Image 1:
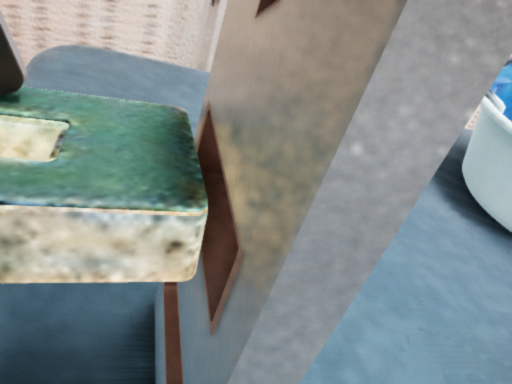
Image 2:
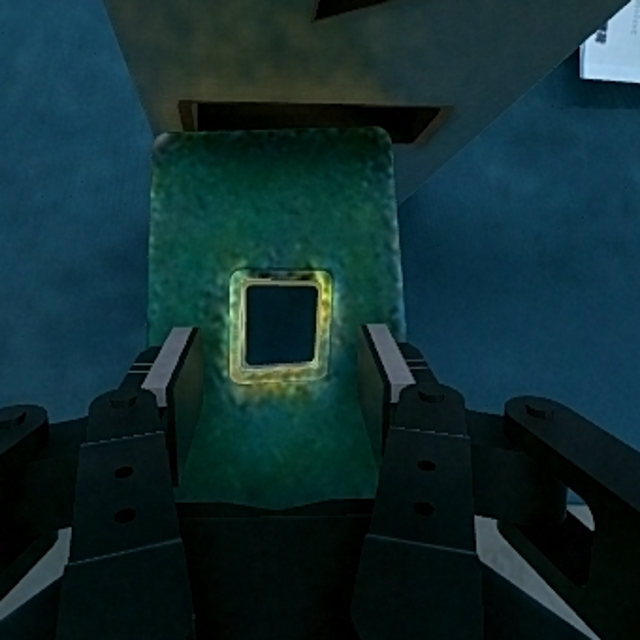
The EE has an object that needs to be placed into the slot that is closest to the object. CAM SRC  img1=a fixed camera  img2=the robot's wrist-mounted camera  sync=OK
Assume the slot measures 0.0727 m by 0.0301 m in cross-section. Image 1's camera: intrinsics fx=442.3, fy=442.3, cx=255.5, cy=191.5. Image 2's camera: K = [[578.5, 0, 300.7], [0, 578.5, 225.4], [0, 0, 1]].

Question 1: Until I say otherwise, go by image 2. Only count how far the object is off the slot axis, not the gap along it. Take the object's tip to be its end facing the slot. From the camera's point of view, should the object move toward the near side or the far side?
Toward the near side.

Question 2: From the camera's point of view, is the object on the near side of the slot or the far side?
The far side.

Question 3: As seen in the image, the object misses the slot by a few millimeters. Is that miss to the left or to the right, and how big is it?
To the left, 12.3 mm

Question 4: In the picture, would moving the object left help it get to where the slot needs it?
No

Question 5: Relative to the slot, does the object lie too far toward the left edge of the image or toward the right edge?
It lies too far toward the left edge.

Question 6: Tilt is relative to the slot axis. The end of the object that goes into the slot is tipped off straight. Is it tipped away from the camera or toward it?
toward

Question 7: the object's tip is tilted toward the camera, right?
yes

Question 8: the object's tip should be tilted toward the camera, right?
no
